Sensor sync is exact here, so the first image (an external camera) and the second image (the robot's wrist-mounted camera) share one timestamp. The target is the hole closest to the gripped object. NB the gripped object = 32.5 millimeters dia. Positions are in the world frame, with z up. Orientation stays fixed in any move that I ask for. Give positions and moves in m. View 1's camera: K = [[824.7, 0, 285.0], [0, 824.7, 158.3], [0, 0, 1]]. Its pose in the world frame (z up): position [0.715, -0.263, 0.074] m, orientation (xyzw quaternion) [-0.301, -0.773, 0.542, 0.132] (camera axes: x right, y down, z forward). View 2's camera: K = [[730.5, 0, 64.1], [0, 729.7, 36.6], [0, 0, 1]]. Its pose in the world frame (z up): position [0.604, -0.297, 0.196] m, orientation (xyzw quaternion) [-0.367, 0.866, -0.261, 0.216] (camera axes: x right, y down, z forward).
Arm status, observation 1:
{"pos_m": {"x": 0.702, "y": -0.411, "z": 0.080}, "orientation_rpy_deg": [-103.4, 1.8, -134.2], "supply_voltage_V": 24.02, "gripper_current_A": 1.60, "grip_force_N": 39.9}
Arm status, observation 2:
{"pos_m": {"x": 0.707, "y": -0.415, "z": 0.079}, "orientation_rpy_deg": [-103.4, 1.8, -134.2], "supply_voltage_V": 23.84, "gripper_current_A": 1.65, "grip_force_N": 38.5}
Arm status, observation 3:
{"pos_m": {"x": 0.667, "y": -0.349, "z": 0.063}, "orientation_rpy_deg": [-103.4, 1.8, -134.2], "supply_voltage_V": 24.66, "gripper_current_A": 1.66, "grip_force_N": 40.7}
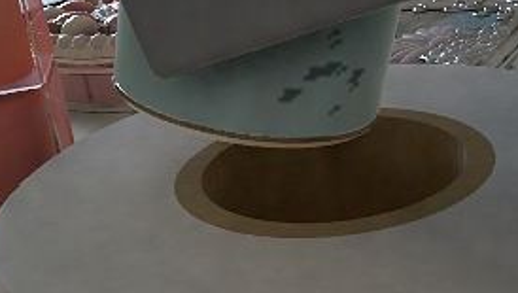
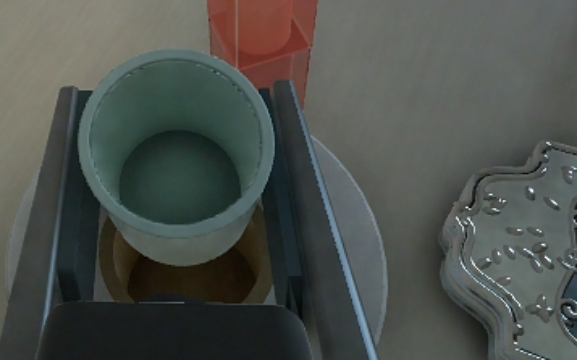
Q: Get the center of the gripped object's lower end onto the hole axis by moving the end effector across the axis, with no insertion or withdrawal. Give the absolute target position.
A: {"x": 0.660, "y": -0.343, "z": 0.063}
